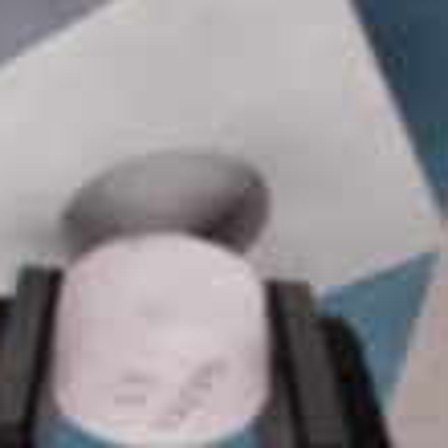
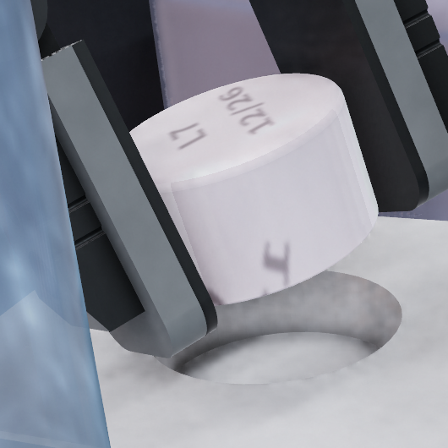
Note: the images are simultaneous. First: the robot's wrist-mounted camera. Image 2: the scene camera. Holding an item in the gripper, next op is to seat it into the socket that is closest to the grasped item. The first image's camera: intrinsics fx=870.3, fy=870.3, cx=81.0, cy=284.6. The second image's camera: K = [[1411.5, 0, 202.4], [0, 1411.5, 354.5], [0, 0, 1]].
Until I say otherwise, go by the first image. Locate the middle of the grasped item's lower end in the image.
(160, 304)
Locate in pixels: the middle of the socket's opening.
(164, 225)
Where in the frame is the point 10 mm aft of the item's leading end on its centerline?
(160, 355)
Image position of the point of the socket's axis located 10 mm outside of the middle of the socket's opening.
(175, 272)
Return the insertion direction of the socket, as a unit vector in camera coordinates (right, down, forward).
[-0.11, -0.80, 0.59]
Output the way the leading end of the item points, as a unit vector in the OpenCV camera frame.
[0.07, -0.75, 0.66]
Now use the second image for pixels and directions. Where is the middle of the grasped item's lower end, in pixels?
(259, 243)
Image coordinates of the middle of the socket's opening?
(273, 322)
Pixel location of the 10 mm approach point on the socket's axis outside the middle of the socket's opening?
(265, 255)
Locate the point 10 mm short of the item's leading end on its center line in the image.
(236, 175)
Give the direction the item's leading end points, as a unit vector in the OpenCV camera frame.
[0.32, 0.83, 0.45]
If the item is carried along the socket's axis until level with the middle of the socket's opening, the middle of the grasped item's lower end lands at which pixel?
(270, 335)
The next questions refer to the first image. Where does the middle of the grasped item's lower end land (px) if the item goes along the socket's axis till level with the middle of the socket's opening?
(147, 238)
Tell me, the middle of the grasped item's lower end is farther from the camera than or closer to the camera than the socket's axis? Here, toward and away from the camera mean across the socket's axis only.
farther
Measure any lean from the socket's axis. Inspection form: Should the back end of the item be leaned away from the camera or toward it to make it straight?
The back end should be leaned 7° away from the camera.
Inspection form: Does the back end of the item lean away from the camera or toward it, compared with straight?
The back end leans 7° toward the camera.
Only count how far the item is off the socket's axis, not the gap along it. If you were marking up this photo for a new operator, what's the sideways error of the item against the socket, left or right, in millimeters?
Left, 3.2 mm
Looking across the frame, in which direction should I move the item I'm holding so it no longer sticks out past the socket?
To the right.
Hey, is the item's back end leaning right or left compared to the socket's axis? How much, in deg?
9° left
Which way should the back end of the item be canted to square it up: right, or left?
It should be canted right.
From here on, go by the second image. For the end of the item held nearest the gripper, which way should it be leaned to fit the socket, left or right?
right
